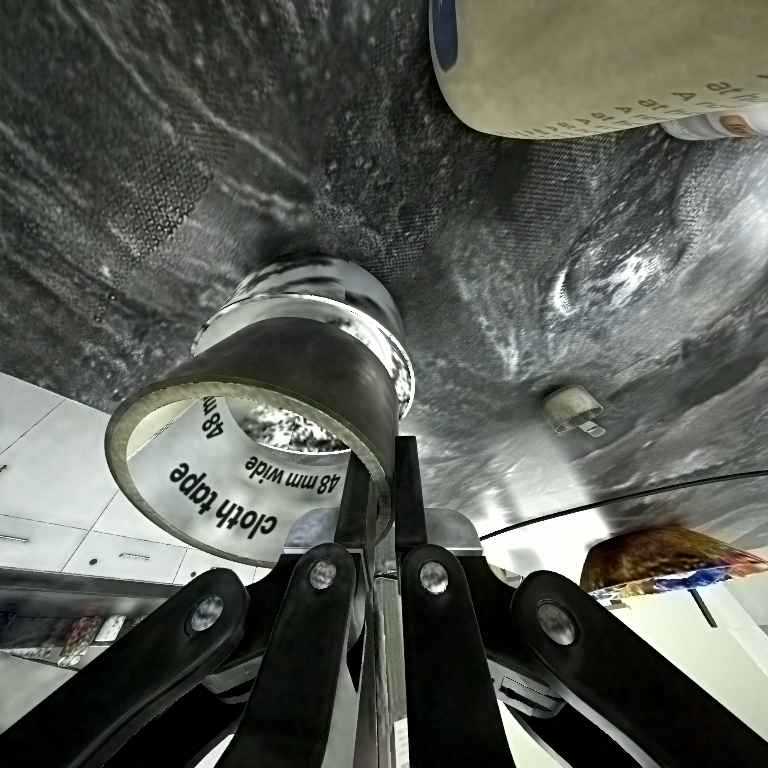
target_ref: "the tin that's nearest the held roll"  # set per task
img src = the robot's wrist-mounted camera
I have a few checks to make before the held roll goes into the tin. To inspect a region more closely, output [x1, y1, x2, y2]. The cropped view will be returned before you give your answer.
[80, 200, 550, 670]
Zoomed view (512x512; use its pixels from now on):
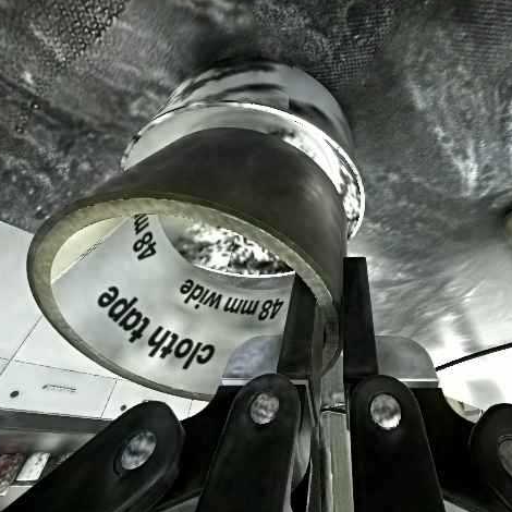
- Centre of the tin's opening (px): (250, 213)
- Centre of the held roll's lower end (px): (247, 227)
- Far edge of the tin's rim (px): (238, 274)
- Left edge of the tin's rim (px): (124, 191)
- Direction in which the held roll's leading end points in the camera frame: [0.05, -0.49, 0.87]
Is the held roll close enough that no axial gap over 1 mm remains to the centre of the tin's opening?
No
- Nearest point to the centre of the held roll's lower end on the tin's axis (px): (244, 243)
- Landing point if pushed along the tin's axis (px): (253, 197)
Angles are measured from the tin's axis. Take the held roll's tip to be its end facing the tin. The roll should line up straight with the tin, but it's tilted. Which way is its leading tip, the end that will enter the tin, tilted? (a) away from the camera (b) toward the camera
a
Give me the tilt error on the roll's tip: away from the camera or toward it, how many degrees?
Away from the camera, 10°
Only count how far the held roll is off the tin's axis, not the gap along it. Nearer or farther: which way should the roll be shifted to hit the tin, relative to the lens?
Farther
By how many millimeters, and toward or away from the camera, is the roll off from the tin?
12 mm toward the camera.
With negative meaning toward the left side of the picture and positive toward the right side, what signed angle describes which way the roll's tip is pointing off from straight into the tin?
+10°
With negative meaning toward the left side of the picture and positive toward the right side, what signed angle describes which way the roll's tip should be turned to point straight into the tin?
-10°
